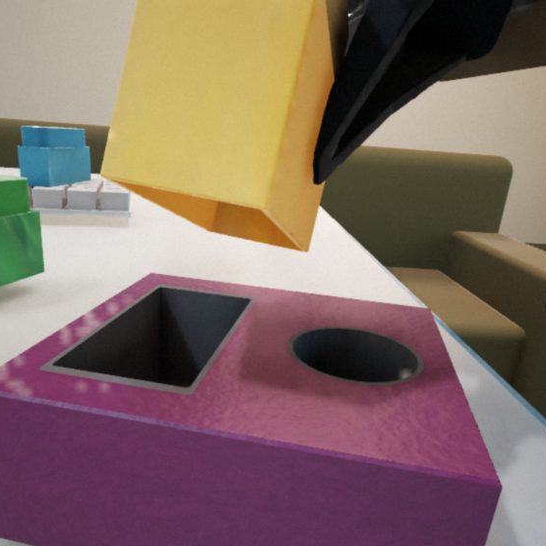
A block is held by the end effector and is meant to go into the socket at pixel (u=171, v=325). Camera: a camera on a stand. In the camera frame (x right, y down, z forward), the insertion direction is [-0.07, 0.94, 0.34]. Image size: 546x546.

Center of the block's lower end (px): (228, 223)
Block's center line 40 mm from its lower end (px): (268, 49)
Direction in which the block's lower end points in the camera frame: [-0.23, 0.97, 0.05]
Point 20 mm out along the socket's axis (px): (171, 256)
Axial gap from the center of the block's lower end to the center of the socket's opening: 32.7 mm
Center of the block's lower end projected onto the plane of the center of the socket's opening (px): (222, 353)
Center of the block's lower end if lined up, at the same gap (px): (172, 208)
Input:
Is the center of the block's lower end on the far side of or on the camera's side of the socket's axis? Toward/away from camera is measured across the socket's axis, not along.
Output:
Camera's side
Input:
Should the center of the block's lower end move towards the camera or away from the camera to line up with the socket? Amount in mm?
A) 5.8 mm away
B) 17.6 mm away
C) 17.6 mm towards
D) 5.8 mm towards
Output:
B
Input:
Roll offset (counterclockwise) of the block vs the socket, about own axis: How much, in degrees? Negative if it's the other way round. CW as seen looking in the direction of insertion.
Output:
-3.3
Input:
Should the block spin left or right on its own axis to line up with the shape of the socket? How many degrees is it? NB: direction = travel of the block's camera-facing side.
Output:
Right, 3.3 degrees
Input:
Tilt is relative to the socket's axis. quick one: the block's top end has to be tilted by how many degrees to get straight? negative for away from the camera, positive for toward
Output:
+15.7°
